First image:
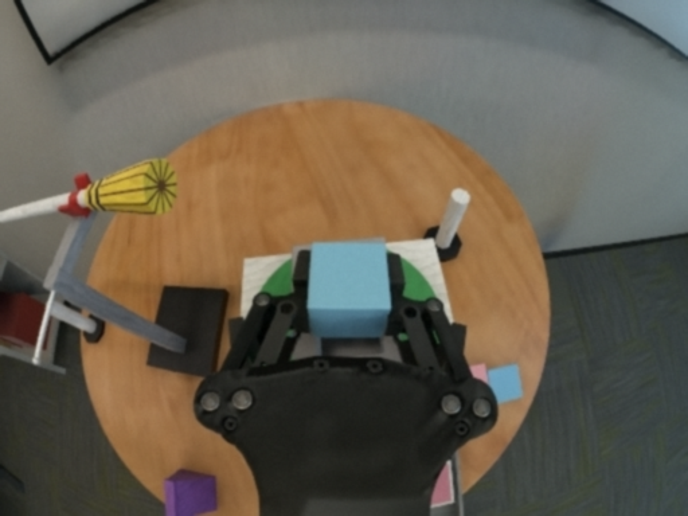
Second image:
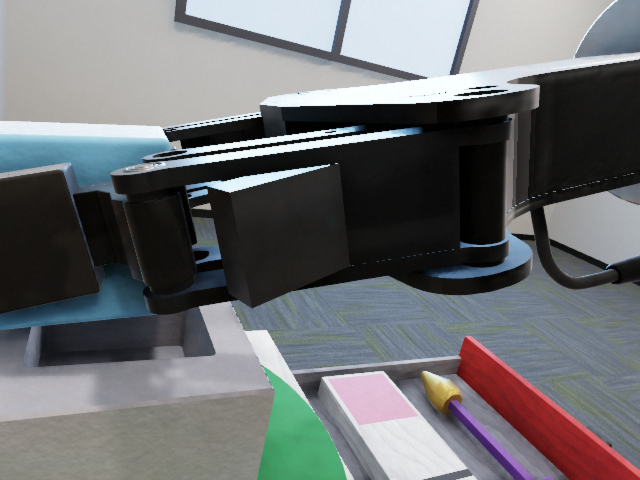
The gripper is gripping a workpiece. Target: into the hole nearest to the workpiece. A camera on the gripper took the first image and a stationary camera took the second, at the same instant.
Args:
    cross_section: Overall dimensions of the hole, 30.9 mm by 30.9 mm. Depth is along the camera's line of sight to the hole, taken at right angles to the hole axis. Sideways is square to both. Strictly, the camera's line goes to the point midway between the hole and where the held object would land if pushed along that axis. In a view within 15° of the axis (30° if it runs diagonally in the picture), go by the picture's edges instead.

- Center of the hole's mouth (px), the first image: [347, 324]
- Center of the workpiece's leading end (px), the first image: [347, 307]
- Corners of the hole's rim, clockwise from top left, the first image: [313, 297], [376, 290], [384, 353], [317, 359]
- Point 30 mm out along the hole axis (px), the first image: [343, 303]
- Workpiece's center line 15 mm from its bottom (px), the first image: [347, 292]
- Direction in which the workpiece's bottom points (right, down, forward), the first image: [-0.01, 0.58, 0.81]
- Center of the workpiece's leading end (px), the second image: [89, 289]
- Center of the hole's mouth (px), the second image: [123, 315]
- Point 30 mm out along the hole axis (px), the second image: [136, 169]
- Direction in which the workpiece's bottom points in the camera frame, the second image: [-0.06, 0.96, 0.29]
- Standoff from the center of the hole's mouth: 6 mm
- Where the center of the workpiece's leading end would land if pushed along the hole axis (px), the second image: [88, 315]
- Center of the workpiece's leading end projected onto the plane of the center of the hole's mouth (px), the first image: [347, 311]

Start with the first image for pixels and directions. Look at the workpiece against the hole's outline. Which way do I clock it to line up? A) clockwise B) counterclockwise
B

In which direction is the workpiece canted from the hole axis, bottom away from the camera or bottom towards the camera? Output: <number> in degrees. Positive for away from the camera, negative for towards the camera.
-7

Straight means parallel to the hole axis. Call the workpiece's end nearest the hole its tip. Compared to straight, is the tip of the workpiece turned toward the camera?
Yes

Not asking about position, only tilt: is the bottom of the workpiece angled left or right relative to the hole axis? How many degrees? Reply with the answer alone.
6 degrees left

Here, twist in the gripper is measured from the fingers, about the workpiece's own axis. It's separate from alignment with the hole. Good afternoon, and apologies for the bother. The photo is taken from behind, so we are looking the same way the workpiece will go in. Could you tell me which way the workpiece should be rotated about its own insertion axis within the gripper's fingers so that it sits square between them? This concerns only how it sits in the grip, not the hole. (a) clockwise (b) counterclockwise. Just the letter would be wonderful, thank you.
a

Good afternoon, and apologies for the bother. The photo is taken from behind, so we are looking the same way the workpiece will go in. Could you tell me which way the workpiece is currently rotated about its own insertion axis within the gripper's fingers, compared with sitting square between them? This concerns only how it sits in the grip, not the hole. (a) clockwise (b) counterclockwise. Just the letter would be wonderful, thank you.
b

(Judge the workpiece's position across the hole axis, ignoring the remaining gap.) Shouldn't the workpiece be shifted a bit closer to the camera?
Yes

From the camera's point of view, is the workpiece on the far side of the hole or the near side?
The far side

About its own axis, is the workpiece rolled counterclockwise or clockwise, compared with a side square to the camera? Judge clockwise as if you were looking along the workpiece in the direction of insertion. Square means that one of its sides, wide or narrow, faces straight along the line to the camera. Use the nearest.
Counterclockwise

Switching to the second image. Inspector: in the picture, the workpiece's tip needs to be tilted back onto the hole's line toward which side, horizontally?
Left

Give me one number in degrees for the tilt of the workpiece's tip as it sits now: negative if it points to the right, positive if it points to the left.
-7°
